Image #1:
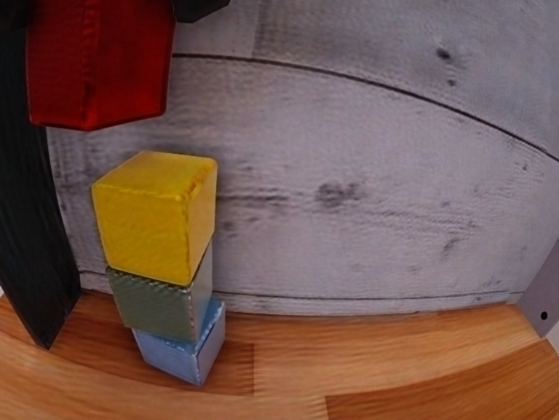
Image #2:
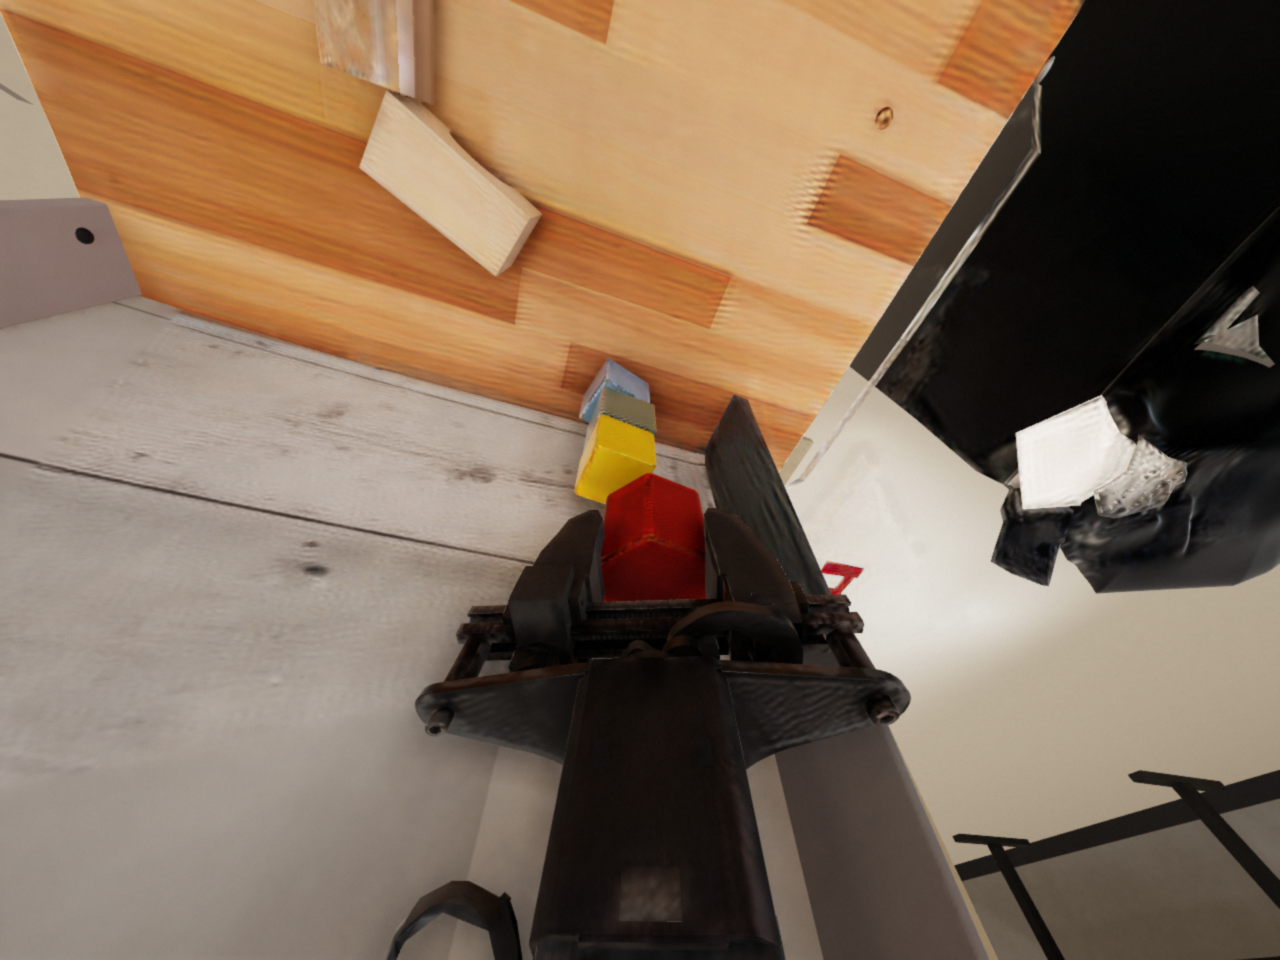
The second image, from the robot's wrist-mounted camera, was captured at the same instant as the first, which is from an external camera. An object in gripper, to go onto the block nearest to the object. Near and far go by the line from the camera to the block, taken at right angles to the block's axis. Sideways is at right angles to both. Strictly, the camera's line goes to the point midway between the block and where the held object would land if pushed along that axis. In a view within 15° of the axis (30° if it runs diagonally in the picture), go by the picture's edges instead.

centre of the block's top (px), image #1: [158, 168]
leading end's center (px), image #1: [101, 107]
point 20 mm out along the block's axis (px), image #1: [158, 98]
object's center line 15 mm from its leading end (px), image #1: [102, 54]
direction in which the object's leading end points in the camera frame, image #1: [-0.21, 0.81, 0.55]
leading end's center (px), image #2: [653, 515]
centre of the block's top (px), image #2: [614, 481]
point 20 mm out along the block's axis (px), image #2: [612, 511]
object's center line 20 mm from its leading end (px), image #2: [654, 546]
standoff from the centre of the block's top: 17.3 mm
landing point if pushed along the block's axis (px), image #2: [652, 489]
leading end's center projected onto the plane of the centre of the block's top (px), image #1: [105, 165]
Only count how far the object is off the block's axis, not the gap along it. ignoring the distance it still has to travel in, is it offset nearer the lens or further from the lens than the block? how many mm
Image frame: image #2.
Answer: further from the lens, 4.7 mm
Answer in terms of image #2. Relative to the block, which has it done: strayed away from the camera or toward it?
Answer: away
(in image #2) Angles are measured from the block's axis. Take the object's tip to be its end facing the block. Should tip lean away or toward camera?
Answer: toward
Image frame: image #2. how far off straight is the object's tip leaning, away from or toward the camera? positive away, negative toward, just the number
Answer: +6°
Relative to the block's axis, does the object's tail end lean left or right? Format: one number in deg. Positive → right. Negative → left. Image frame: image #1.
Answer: 1
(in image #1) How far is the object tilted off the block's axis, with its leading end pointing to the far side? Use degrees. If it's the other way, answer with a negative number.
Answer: 7
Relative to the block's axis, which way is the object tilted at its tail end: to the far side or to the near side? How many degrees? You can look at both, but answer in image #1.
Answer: near side, 7°
